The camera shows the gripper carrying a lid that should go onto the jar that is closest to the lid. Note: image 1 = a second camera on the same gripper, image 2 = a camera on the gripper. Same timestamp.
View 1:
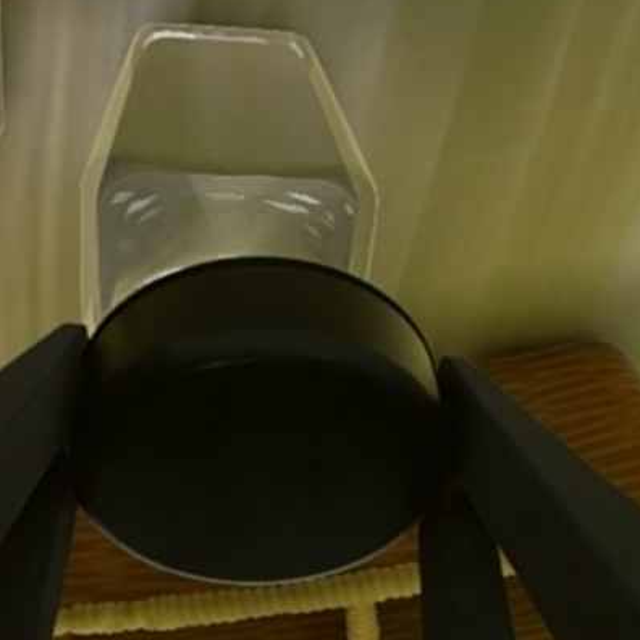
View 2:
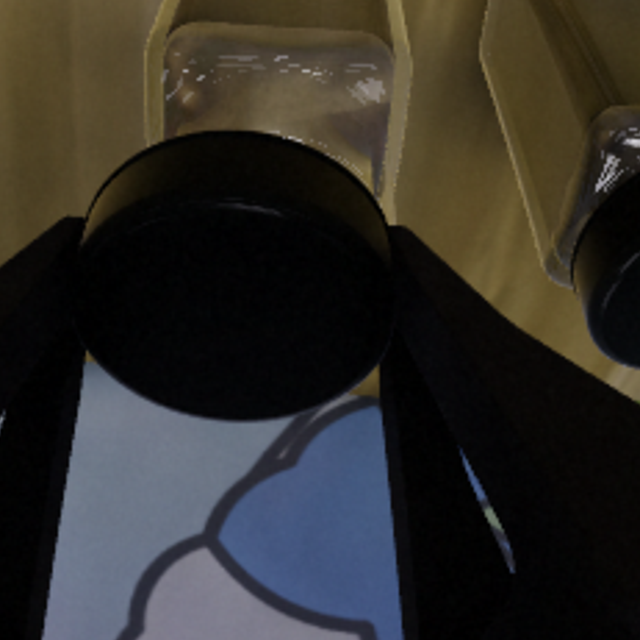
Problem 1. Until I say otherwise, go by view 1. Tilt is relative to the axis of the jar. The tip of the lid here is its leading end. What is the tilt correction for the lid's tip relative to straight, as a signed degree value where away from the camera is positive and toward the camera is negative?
+4.6°
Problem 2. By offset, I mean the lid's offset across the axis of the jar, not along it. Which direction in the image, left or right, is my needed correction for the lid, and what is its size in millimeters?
Left, 3.9 mm
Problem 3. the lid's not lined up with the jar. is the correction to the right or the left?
to the left
